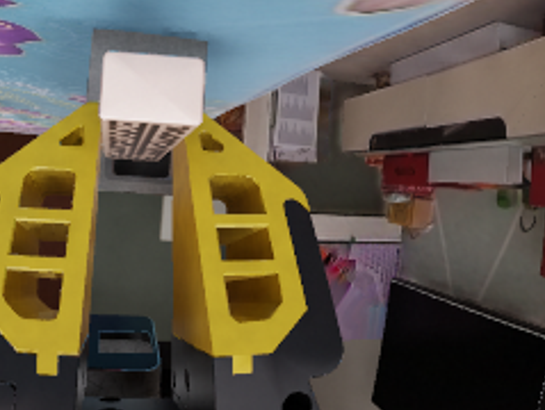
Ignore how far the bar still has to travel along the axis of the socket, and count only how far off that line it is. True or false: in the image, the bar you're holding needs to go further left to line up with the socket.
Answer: False

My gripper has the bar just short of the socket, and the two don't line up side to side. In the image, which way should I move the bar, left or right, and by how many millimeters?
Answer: Right, 4 mm

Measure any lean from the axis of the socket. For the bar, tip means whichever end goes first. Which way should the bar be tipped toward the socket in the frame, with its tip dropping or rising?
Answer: rising

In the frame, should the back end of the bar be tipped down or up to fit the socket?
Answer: down

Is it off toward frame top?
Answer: Yes

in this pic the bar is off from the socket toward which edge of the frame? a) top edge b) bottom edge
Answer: a

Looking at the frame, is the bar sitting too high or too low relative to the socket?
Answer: Too high

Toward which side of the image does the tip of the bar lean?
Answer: Left

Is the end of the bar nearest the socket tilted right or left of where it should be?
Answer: left
